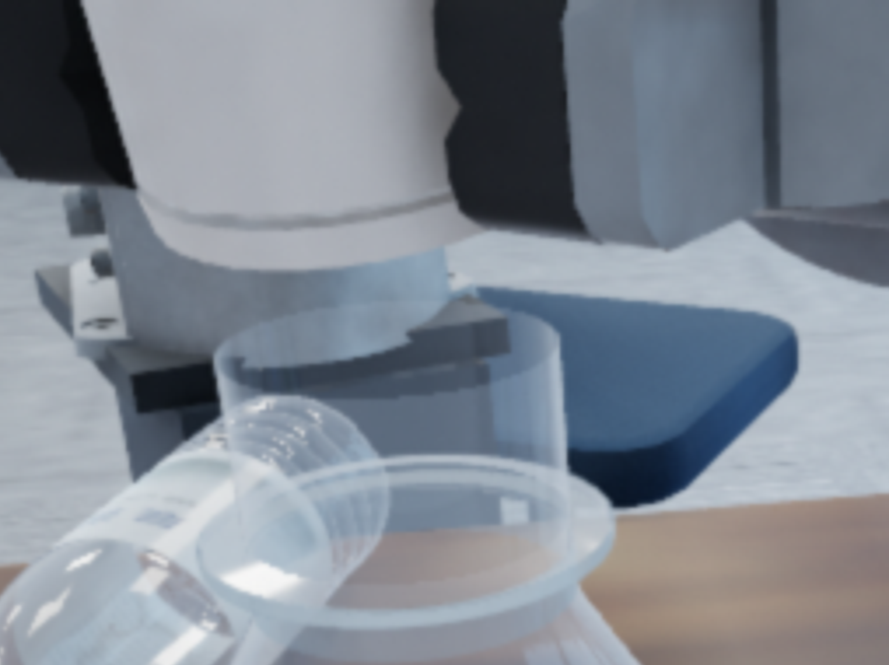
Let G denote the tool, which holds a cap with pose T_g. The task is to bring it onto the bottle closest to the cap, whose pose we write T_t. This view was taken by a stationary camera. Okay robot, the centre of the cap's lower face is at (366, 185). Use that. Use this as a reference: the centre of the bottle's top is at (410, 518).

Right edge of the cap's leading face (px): (572, 152)
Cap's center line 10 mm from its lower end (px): (333, 49)
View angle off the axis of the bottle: 68.2 deg
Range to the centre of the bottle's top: 14.7 cm
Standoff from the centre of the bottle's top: 26.8 mm
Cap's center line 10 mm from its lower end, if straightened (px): (350, 44)
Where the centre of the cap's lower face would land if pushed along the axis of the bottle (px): (404, 517)
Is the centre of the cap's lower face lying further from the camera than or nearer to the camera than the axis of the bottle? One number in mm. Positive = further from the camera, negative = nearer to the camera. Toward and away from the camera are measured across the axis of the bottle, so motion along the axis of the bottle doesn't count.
0.2
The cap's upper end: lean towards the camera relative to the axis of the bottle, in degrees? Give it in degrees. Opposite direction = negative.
7.7
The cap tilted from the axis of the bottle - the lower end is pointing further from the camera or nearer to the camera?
Further
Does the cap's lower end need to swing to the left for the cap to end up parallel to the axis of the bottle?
Yes
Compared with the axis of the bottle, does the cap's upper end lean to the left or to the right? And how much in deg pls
Left, 7.0 deg
